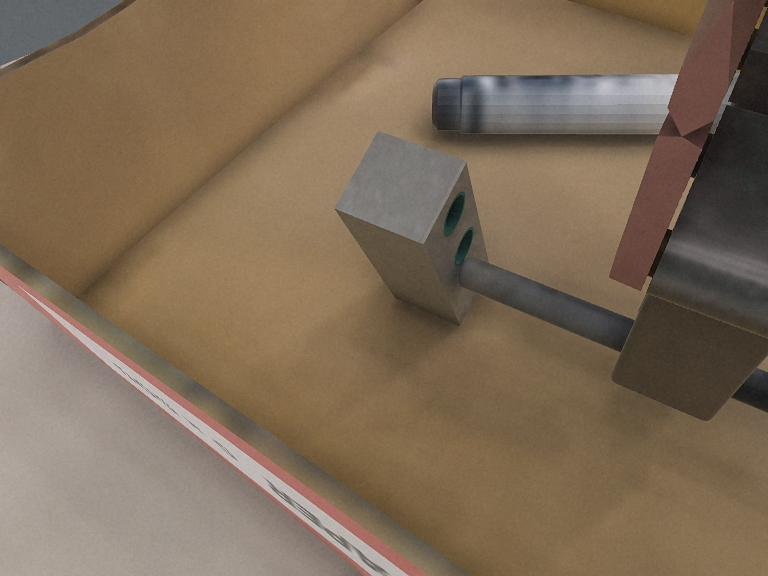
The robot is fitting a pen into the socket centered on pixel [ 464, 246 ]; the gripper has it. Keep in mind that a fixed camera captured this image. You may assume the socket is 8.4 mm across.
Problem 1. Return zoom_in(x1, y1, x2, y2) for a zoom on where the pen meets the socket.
zoom_in(410, 190, 580, 360)
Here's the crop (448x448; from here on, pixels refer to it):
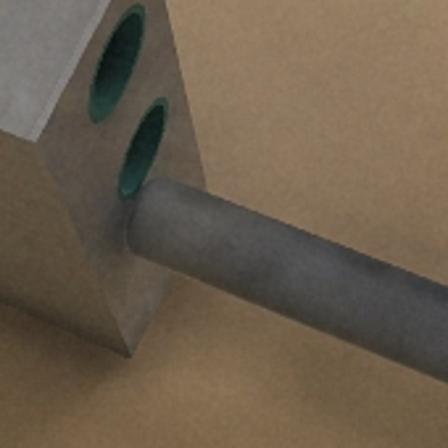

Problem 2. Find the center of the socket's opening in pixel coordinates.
[143, 149]

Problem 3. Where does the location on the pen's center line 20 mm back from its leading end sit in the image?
[347, 294]

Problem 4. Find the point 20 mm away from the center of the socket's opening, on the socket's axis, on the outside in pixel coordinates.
[357, 234]

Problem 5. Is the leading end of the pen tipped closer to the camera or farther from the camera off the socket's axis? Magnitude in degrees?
Closer, 1°

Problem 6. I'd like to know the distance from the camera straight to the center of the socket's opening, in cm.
15.3 cm

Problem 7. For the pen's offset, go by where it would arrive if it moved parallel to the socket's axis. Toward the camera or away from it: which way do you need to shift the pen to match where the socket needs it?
Toward

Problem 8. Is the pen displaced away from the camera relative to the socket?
Yes

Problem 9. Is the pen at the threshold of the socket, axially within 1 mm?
Yes

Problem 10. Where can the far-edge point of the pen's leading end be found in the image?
[148, 214]

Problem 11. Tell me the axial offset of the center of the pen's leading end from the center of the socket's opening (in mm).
0.5 mm

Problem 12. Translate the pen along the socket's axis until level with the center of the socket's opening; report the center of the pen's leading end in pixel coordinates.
[133, 209]

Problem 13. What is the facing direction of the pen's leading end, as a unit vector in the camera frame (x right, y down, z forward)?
[-0.86, -0.37, 0.34]

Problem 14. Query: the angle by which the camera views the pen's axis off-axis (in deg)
76°

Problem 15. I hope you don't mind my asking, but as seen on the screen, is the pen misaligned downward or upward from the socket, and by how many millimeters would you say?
Downward, 5.2 mm

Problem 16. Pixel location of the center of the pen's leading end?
[138, 211]
